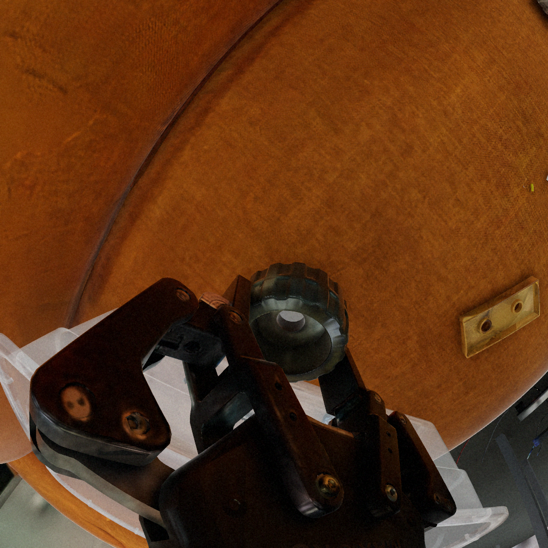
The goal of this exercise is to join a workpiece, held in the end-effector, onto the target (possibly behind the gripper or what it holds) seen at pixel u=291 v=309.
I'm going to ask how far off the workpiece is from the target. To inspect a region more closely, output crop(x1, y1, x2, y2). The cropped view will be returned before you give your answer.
crop(200, 240, 350, 390)
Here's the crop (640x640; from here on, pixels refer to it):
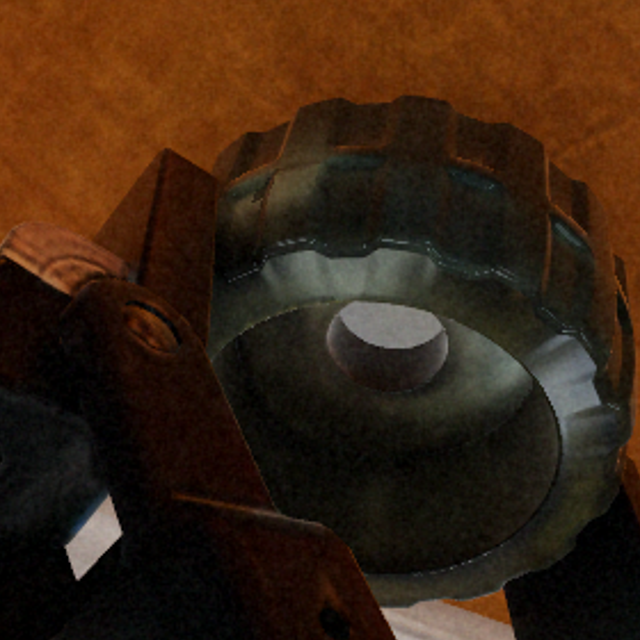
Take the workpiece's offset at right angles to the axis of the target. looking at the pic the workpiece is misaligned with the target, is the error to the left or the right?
to the right
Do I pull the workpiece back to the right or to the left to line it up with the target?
left
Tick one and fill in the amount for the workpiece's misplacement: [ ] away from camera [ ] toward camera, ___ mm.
Toward camera, 2.8 mm
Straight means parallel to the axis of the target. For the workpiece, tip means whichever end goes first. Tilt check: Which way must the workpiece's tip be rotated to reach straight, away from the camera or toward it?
The tip must be rotated 8° away from the camera.
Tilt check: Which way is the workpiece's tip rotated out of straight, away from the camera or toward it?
The tip is rotated 8° toward the camera.
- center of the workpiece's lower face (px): (394,299)
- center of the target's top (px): (389,296)
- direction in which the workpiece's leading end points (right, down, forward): [0.14, -0.47, 0.87]
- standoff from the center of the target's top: 5.9 mm
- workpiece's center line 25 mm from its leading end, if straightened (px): (379,402)
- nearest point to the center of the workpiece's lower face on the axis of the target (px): (386,316)
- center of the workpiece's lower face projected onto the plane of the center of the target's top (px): (396,279)
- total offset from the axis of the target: 2.8 mm
